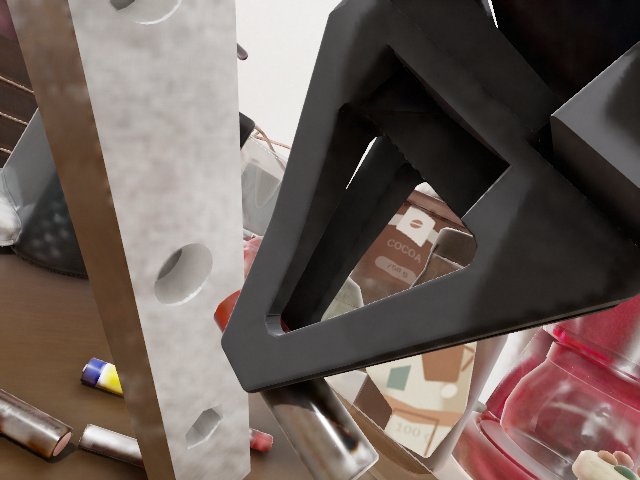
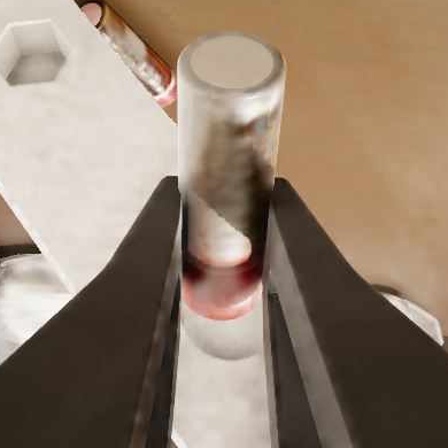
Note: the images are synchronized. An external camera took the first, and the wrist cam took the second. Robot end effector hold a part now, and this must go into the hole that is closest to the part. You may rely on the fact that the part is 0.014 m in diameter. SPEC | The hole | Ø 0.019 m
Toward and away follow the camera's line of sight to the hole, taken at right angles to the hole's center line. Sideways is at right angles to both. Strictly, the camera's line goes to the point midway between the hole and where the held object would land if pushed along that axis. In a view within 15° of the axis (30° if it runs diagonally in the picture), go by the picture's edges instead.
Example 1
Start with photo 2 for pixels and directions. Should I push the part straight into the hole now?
No. Tilt the part's rear end 19.0 degrees to the near side, pivoting on its leading end. Move the part 2.0 mm right. Then guide it straight in.

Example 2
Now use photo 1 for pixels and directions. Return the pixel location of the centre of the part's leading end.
(235, 300)

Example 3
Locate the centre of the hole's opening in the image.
(185, 275)

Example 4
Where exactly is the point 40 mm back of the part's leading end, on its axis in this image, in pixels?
(325, 436)

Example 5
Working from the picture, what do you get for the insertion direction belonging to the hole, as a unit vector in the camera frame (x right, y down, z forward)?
[-0.77, -0.42, 0.48]

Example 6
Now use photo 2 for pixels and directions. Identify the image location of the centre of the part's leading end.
(220, 291)

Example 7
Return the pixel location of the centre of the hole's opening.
(230, 310)

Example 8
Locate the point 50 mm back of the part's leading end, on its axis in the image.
(232, 62)

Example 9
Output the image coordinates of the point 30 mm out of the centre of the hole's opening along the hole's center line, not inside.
(233, 258)

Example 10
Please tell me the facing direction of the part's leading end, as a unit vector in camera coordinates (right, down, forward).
[-0.02, 0.69, 0.72]

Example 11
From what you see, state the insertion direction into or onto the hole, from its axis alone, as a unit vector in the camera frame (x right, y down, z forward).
[0.01, 0.42, 0.91]

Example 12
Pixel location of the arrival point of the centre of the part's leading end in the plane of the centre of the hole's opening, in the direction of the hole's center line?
(220, 318)

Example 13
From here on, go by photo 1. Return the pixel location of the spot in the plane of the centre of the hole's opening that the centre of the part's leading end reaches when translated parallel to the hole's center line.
(192, 270)
